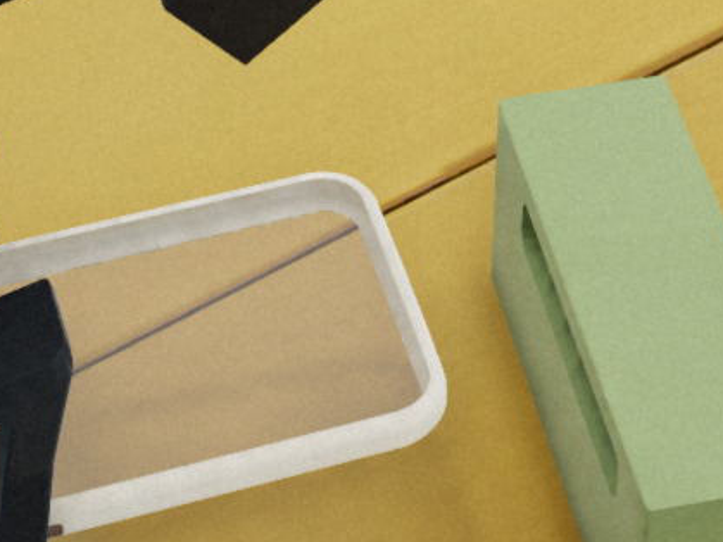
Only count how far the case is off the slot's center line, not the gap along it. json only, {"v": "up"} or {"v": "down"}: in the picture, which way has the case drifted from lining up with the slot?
{"v": "up"}

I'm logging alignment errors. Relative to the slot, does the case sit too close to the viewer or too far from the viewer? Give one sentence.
It sits too close to the viewer.

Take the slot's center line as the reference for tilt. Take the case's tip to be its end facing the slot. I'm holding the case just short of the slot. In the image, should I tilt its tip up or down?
Down

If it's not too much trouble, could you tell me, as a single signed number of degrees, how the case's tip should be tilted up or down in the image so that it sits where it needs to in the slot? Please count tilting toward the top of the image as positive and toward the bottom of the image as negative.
-4.8°

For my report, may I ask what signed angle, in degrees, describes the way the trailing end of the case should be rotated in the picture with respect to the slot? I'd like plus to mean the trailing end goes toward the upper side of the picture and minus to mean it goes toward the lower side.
+4.8°
